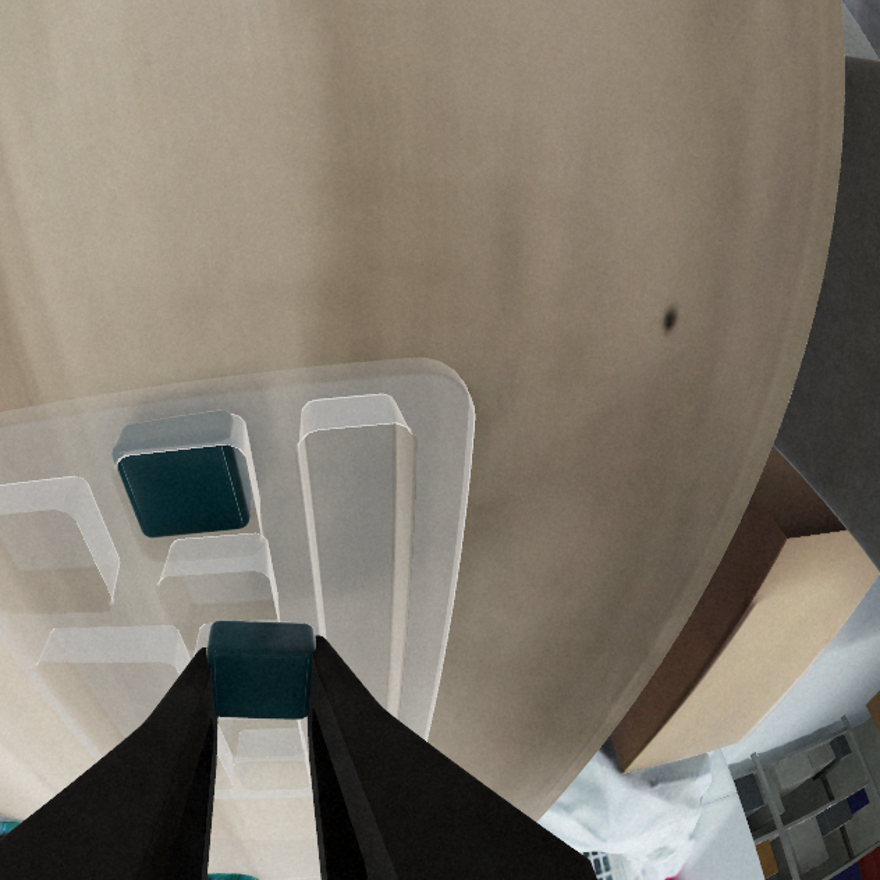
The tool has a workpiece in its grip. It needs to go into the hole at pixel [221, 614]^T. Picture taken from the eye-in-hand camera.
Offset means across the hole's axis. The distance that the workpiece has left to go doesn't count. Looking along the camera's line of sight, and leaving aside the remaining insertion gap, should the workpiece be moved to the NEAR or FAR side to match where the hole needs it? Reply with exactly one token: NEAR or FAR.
NEAR
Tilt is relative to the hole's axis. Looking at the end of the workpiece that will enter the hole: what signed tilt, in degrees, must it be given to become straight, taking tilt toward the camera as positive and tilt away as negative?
11°
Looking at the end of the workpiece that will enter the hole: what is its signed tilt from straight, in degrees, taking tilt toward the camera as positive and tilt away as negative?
-11°
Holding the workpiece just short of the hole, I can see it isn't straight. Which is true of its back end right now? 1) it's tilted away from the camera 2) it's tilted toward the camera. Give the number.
2
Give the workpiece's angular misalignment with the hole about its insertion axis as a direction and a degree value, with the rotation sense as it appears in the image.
clockwise 9 deg
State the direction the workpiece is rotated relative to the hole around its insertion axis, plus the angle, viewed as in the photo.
clockwise, 9°
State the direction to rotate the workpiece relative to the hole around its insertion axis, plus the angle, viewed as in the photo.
counterclockwise, 9°
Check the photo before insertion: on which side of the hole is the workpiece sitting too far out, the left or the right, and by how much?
The right, 9 mm
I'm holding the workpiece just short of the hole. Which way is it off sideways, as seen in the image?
Right.
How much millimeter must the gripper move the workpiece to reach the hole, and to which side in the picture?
9 mm to the left
